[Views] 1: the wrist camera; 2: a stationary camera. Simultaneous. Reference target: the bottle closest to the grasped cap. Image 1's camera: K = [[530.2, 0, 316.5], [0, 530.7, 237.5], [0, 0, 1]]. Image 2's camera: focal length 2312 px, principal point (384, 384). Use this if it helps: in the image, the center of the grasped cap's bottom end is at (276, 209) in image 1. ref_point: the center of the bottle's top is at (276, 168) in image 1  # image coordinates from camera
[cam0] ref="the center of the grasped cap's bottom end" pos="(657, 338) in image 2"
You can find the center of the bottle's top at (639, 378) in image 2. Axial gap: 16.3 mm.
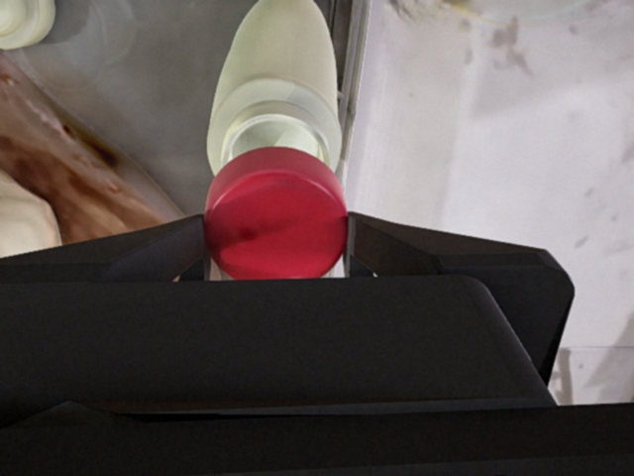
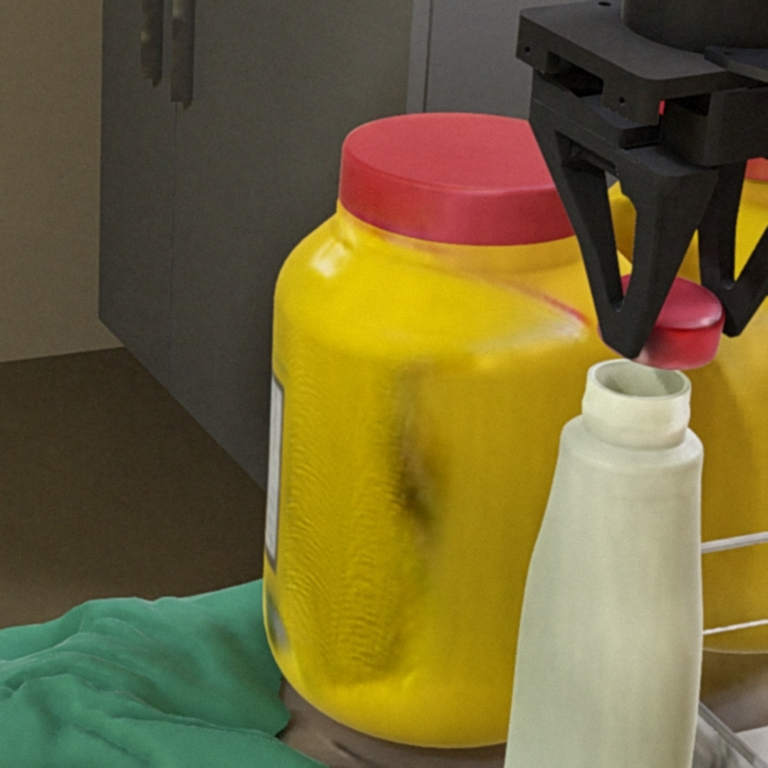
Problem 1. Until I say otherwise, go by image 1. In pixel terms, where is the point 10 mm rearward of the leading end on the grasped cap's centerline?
(276, 229)
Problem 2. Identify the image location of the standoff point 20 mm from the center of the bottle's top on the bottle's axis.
(277, 192)
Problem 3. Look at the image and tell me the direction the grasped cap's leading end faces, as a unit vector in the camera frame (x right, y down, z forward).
[-0.07, -0.57, 0.82]
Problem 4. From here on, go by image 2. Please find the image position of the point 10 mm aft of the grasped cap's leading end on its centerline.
(663, 310)
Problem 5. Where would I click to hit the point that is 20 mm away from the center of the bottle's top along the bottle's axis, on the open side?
(646, 319)
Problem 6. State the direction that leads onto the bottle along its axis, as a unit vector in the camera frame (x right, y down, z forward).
[-0.06, 0.92, 0.40]
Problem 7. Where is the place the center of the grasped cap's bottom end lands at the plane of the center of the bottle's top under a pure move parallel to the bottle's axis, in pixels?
(651, 385)
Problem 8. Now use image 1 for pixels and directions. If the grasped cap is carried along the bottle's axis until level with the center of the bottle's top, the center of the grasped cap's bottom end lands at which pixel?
(275, 188)
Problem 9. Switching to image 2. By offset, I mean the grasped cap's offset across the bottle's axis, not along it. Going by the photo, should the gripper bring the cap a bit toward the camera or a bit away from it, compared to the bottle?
A bit away from the camera, 5.0 mm.
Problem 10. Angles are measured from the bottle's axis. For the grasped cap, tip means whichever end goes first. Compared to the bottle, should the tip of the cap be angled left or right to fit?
Right.
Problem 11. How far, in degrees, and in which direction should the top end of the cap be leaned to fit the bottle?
5° to the left
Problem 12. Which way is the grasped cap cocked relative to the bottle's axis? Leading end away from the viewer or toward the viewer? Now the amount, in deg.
7° away
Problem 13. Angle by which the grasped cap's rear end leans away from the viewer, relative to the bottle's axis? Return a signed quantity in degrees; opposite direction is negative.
-7
